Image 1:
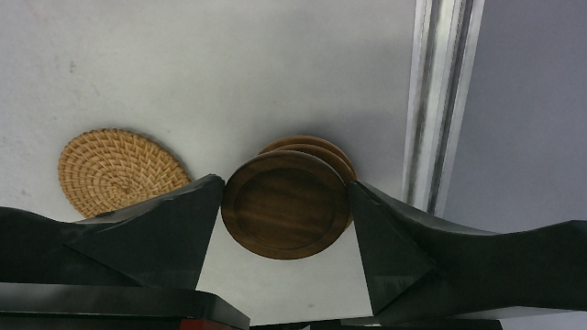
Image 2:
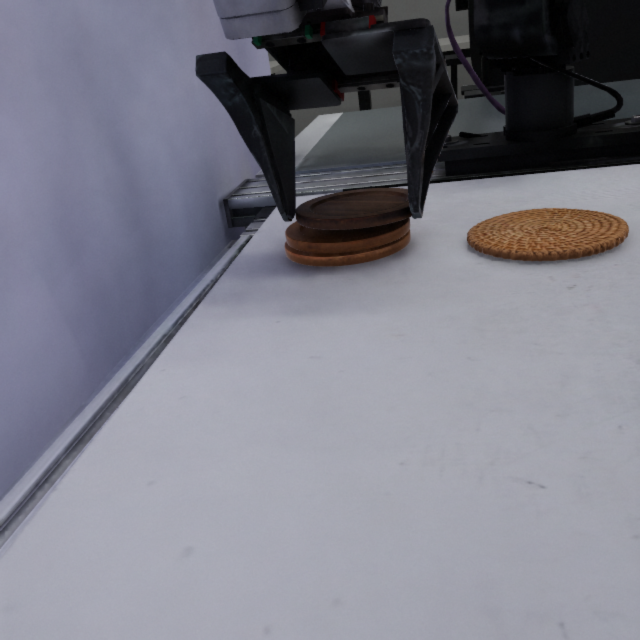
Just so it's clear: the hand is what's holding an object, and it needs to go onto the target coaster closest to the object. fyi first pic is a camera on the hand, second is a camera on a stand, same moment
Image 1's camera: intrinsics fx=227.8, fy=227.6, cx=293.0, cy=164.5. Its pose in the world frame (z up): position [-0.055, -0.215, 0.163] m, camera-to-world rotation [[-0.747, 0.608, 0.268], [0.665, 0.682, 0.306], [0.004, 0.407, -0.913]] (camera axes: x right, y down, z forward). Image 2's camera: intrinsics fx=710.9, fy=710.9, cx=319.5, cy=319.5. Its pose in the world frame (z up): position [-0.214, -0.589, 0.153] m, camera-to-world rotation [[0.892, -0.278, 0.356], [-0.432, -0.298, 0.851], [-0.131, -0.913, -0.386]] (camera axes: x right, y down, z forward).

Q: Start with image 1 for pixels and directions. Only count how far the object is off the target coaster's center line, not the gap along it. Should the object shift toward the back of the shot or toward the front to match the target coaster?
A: Toward the back
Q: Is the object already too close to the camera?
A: Yes
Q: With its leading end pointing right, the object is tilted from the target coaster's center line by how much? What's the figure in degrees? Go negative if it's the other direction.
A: 0
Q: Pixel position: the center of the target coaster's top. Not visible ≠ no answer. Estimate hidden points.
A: (300, 203)
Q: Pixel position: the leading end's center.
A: (285, 207)
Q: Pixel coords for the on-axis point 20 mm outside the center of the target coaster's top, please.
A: (301, 219)
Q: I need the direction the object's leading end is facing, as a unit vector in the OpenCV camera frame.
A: [0.00, -0.43, 0.90]
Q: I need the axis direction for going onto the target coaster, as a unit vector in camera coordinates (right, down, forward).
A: [0.00, -0.41, 0.91]
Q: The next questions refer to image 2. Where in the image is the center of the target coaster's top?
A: (346, 223)
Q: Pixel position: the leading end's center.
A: (359, 212)
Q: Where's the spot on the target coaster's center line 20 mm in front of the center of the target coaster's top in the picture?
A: (343, 196)
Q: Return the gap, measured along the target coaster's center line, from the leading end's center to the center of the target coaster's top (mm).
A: 7.8 mm
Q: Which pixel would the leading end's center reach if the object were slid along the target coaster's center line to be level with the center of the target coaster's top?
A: (360, 223)
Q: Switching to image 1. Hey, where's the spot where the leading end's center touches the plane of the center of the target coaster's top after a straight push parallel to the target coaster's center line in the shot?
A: (286, 201)
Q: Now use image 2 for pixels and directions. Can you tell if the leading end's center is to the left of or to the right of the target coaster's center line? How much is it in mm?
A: Right, 10.2 mm
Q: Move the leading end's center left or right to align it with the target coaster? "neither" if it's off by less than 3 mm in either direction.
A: Left
